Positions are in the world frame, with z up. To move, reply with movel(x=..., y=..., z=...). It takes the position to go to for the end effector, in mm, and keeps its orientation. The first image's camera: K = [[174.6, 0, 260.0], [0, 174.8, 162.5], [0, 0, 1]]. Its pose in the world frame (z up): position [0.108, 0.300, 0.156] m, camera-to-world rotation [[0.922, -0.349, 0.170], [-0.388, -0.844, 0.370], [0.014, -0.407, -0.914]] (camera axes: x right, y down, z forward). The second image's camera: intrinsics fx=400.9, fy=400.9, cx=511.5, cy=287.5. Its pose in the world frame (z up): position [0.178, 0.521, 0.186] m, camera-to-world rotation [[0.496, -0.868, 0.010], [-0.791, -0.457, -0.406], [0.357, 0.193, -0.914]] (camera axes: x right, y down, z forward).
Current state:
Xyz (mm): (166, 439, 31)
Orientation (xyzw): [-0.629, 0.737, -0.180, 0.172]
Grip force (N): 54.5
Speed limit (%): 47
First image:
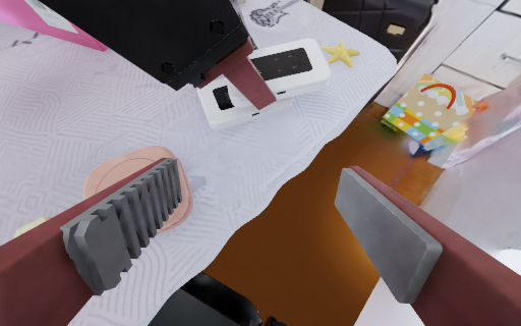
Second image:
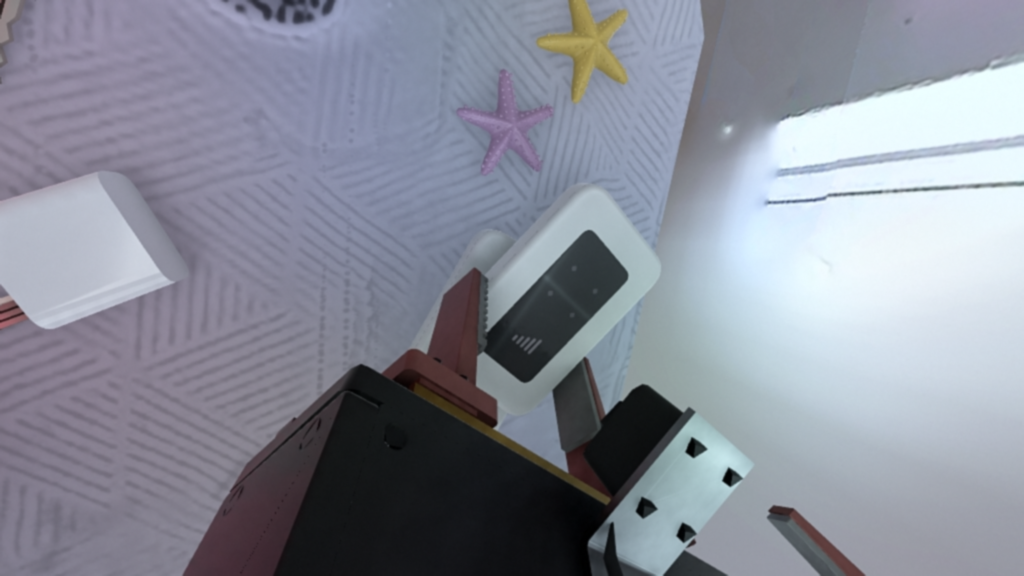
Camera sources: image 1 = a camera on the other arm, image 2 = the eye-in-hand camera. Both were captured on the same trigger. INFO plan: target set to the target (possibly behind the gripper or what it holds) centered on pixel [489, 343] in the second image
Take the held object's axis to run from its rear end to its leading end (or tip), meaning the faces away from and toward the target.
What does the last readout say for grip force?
54.5 N
